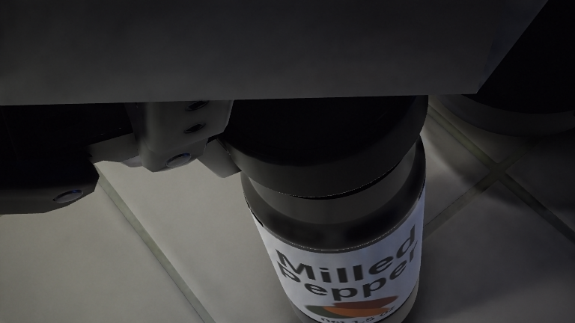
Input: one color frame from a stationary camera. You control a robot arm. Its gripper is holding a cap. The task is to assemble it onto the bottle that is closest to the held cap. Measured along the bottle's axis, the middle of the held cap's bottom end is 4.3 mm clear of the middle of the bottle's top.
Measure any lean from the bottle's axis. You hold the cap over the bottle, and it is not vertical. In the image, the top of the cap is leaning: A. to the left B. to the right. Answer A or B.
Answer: A
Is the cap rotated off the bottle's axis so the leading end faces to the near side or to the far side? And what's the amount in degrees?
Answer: Near side, 3°
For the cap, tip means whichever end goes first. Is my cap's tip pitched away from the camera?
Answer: No.
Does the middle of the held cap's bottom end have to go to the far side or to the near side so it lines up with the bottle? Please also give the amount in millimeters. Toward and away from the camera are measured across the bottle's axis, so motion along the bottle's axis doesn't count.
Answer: Near side, 0.5 mm
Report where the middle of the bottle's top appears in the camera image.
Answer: [323, 117]
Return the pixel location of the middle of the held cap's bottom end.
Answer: [322, 104]
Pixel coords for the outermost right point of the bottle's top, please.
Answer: [415, 101]
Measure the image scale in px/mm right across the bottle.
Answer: 4.6
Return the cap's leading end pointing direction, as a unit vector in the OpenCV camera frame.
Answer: [0.22, 0.50, 0.84]
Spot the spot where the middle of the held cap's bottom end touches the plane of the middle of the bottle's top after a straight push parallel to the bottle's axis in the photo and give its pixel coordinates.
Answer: [323, 115]
